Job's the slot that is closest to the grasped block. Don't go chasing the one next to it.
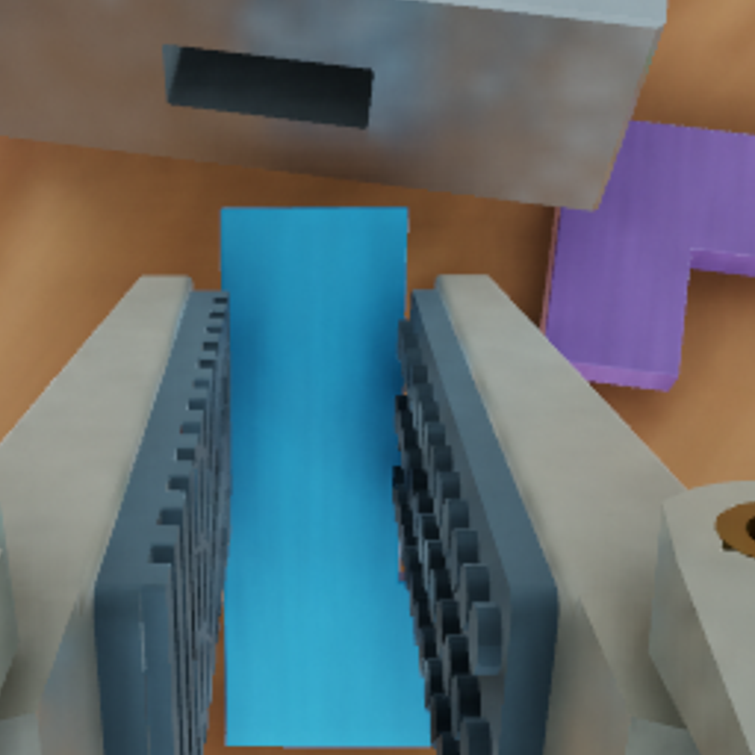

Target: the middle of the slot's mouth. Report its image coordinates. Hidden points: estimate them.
(267, 87)
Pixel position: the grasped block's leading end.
(313, 209)
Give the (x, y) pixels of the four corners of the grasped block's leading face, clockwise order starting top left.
(219, 207), (408, 206), (402, 210), (222, 211)
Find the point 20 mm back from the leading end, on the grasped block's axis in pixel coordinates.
(311, 459)
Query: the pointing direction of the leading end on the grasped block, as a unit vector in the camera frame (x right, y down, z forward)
[0.00, -0.97, -0.24]
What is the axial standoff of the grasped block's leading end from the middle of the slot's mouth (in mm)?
6.0
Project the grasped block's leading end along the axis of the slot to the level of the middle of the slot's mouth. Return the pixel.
(323, 151)
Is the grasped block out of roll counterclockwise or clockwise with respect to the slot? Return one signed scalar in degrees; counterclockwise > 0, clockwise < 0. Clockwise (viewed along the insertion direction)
-2
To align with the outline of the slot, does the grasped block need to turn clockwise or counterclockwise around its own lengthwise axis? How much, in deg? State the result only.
2° counterclockwise
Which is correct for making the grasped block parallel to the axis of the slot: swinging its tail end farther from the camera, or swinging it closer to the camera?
closer
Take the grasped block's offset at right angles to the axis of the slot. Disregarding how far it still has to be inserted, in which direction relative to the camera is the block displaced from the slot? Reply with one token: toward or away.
away
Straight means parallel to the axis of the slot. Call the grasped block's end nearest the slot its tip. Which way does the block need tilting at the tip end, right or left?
Right
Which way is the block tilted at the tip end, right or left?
Left
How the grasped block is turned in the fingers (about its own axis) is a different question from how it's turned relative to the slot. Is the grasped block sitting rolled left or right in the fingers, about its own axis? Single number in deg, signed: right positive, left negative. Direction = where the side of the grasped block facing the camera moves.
1
